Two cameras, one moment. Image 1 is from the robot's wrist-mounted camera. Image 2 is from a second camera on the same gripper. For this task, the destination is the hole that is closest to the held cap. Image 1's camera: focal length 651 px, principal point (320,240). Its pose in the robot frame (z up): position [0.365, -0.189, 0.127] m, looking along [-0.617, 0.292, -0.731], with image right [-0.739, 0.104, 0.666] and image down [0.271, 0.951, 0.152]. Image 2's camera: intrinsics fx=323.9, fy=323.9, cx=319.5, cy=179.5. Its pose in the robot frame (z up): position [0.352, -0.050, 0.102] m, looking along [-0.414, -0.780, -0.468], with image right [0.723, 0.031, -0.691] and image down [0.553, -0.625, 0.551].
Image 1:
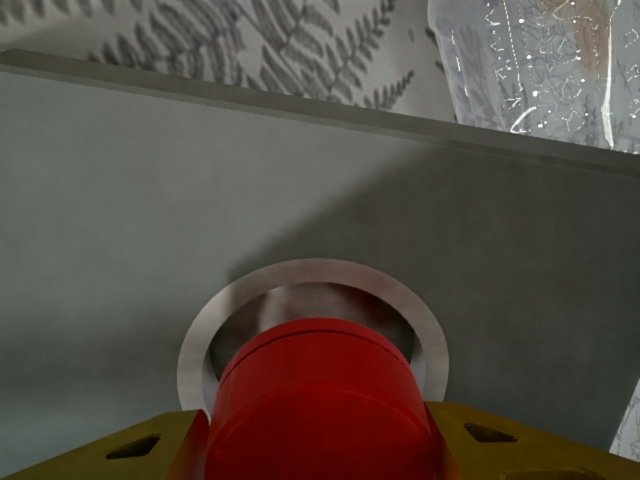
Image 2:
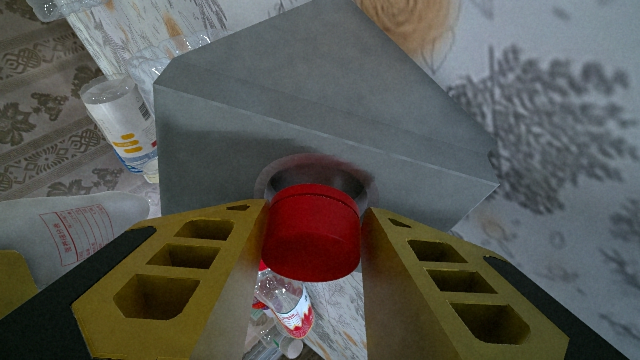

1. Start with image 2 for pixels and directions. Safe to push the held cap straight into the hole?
Yes. It's lined up and straight, so guide it straight in.
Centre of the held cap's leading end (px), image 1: (317,405)
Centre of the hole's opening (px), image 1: (315,383)
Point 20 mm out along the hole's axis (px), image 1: (320,475)
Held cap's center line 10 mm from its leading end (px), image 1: (320,451)
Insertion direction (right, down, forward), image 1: [-0.04, -0.37, 0.93]
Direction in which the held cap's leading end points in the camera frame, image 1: [-0.04, -0.36, 0.93]
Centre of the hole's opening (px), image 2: (315,200)
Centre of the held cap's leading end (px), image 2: (313,214)
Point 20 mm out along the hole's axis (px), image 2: (310,252)
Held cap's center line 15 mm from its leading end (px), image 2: (309,255)
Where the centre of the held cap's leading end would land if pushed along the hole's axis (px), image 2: (314,200)
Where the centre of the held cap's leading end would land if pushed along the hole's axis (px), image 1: (316,383)
